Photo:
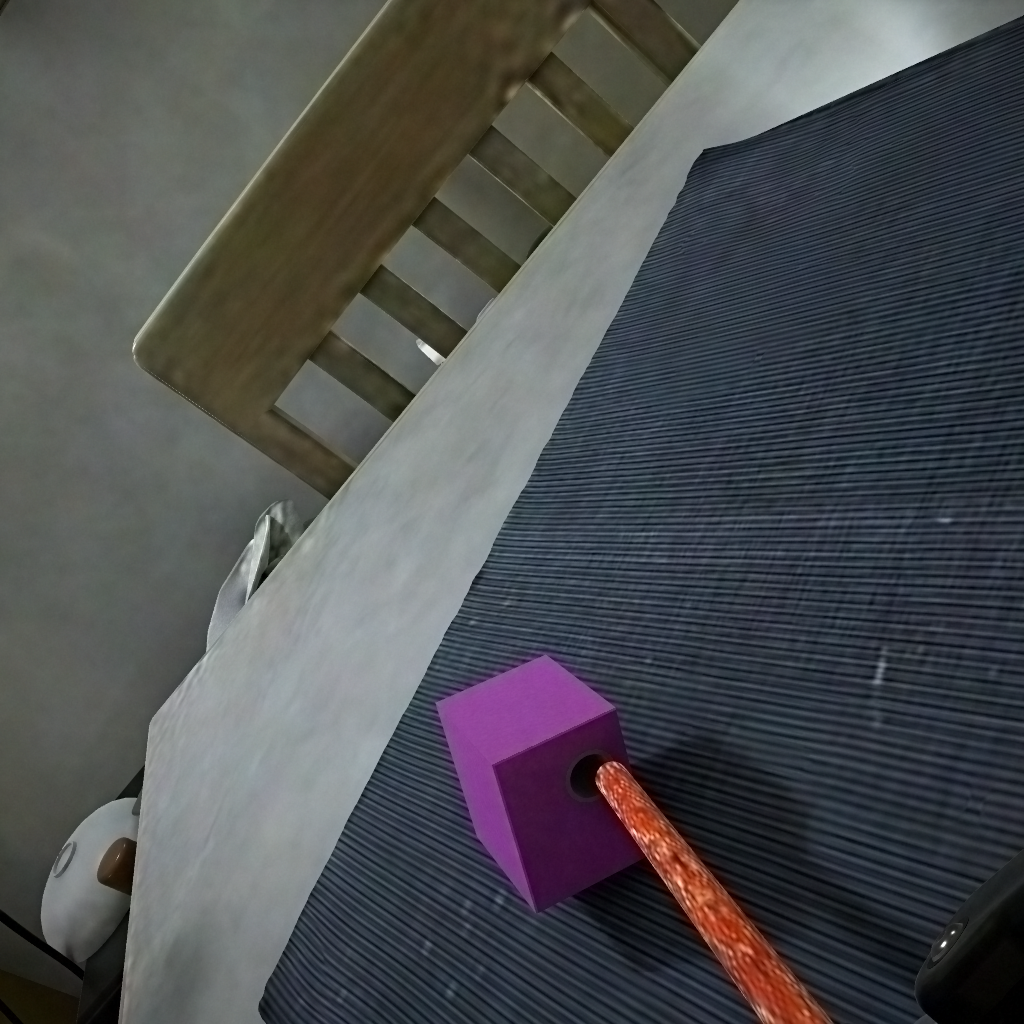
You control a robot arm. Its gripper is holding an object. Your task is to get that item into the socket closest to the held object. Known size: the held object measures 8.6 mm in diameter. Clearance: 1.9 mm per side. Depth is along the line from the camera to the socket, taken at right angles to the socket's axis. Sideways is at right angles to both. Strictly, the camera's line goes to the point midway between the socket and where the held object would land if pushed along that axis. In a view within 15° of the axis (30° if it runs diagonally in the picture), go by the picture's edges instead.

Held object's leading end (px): (611, 777)
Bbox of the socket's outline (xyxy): [570, 754, 611, 797]
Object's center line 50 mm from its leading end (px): (670, 854)
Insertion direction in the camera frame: [-0.39, -0.20, 0.90]
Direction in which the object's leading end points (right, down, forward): [-0.16, -0.09, 0.98]
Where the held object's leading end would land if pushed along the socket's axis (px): (592, 760)
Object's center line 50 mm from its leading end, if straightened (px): (721, 874)

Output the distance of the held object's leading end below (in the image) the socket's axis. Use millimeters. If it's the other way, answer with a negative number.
-3.3

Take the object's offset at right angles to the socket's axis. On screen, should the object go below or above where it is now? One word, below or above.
below

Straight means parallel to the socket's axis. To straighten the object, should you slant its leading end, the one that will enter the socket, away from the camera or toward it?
toward

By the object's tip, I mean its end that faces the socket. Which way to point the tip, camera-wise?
Toward the camera.

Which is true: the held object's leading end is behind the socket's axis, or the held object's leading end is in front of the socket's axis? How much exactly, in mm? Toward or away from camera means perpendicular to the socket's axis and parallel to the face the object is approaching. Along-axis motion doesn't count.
In front, 3.1 mm

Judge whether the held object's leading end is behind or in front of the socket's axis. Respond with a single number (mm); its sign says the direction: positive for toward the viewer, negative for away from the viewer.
3.1
